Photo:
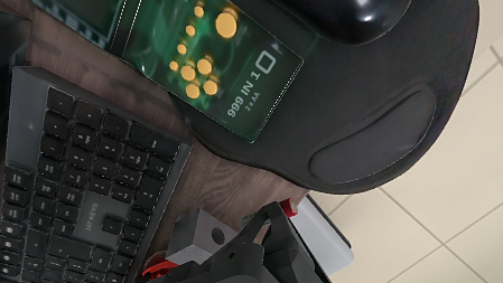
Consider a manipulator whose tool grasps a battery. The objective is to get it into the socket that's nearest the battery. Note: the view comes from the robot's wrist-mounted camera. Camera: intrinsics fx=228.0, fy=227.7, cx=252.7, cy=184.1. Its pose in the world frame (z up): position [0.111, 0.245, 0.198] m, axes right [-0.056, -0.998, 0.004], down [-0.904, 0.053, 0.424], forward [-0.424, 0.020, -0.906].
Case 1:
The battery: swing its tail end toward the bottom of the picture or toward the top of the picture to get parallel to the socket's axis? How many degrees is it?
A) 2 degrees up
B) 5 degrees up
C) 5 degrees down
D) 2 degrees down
B
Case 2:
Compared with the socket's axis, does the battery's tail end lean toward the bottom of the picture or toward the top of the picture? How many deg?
down, 5 degrees
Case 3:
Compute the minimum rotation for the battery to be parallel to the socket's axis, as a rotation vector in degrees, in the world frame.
[2, 2, 4]
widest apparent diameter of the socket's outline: 18 px
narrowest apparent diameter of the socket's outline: 12 px
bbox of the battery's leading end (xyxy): [238, 217, 248, 233]
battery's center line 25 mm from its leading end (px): (267, 215)
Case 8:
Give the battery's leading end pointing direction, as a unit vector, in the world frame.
[-0.49, 0.83, -0.26]
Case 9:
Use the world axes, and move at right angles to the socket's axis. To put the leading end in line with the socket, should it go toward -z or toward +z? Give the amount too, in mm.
+z, 6 mm
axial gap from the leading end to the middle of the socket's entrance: 23 mm
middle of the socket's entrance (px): (218, 236)
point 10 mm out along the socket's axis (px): (226, 231)
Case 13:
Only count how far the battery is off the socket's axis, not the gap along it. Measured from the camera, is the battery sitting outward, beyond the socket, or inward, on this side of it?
Outward
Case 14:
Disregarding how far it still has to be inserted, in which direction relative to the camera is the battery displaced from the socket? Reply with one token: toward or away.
away
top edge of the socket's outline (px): (214, 227)
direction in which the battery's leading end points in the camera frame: [-0.81, 0.38, 0.46]
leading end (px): (243, 225)
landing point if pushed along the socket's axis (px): (224, 234)
